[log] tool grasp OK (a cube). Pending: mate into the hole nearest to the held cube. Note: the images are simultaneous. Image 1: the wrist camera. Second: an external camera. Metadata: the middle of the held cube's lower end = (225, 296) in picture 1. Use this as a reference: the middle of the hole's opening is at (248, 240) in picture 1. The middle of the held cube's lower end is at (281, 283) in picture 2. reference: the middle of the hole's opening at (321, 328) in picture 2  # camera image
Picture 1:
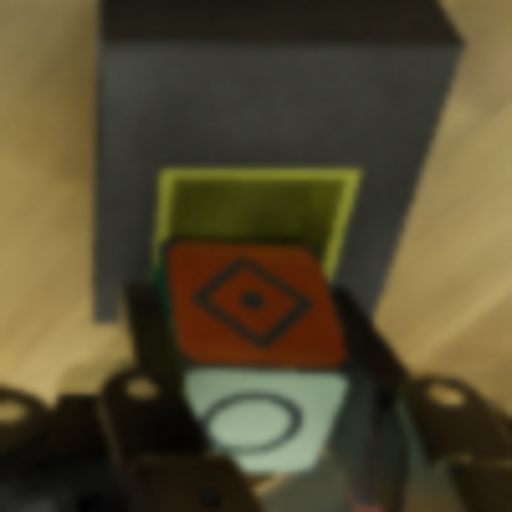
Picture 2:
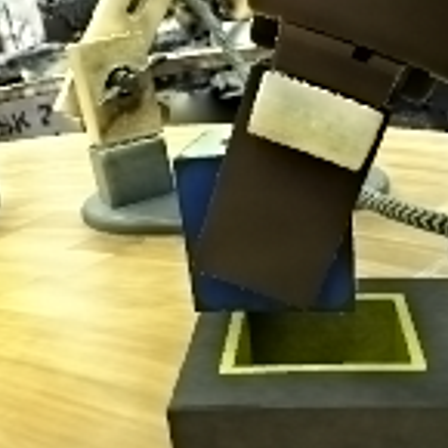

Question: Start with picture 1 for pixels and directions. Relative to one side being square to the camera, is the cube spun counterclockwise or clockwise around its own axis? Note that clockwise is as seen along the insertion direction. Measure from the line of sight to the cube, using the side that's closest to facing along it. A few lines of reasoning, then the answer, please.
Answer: Across its leading end, its midline runs from (150, 293) to (298, 299)
Square to the camera, that would run from (151, 309) to (300, 283)
So it's rolled about 18° clockwise
Answer: Clockwise
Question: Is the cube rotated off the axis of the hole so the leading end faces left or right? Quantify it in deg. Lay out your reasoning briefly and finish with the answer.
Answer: Leading end at (225, 296)
20 mm back along its center line: (241, 380)
If it were straight, that would be at (239, 381)
The difference has a component of 2.6 px right
At about 5.72 px/mm, that's 2.6 / 5.72 = 0.5 mm
Its back end leans asin(0.5 / 20) = 1° that way, so its leading end points left
Answer: Left, 1°
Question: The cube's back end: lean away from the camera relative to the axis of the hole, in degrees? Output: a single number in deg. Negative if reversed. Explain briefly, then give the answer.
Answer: Leading end at (225, 296)
20 mm back along its center line: (241, 380)
If it were straight, that would be at (239, 381)
The difference has a component of 1.1 px toward the camera
At about 3.45 px/mm, that's 1.1 / 3.45 = 0.3 mm
Its back end leans asin(0.3 / 20) = 1° that way, so its leading end points away from the camera
Answer: -1
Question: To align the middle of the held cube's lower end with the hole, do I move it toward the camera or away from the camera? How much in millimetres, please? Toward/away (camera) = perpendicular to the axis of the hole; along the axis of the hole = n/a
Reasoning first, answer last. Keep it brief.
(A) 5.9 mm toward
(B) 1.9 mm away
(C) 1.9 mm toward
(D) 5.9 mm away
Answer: Picture 1: leading end at (225, 296), hole at (248, 240)
Picture 2: leading end at (281, 283), hole at (321, 328)
Let g be the gap along the axis, d the offset away from picture 1's camera, and s the offset to the right in picture 1
s ≈ -6.4 mm
In picture 1 it looks 9.7 mm out along the axis: 0.71 g + 0.7 d + 0.02 s = 9.7
In picture 2 it looks 9.3 mm out along the axis: 0.92 g - 0.1 d - 0.39 s = 9.3
Solving: g = 8.0 mm, d = 5.9 mm
Answer: A
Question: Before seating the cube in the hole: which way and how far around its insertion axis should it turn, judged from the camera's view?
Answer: counterclockwise 4°
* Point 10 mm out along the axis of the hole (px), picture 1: (256, 278)
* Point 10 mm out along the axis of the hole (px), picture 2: (317, 280)
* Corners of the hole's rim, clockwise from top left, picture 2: (245, 302), (393, 298), (412, 363), (232, 367)
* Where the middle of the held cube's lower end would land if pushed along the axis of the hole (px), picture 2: (284, 320)
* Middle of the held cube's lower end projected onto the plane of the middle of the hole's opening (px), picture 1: (220, 266)
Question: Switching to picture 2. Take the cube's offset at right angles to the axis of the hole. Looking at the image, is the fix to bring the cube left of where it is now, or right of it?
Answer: The fix is to bring it right.
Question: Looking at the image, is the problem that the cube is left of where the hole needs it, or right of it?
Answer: It's left of it.
